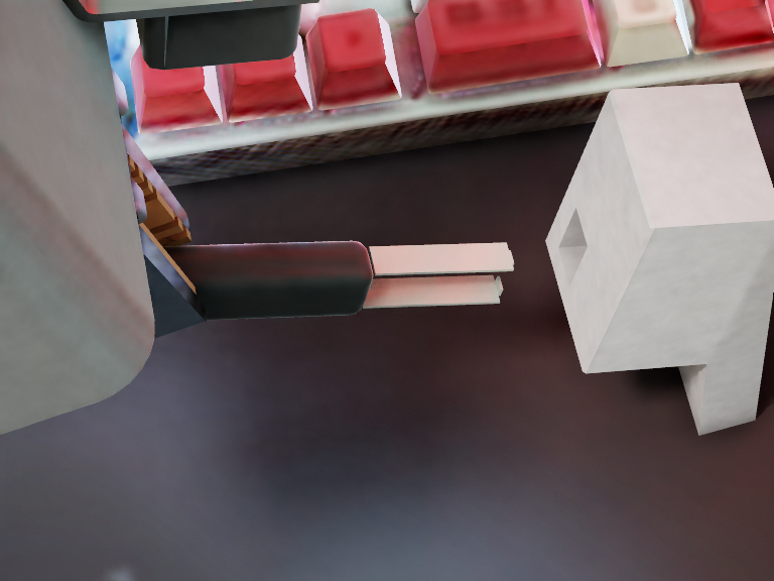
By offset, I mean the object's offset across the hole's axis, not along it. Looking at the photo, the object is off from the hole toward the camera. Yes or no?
Yes
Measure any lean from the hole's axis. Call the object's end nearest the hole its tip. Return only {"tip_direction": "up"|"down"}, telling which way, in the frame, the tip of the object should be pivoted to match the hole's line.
{"tip_direction": "up"}
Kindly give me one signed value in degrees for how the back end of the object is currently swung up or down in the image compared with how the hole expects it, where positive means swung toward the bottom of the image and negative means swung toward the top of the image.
-2°
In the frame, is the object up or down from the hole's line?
It's down from the line in the frame.
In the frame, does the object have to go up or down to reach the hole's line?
It has to go up in the frame.
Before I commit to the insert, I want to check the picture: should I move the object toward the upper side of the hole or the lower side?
Move it toward the upper side in the picture.
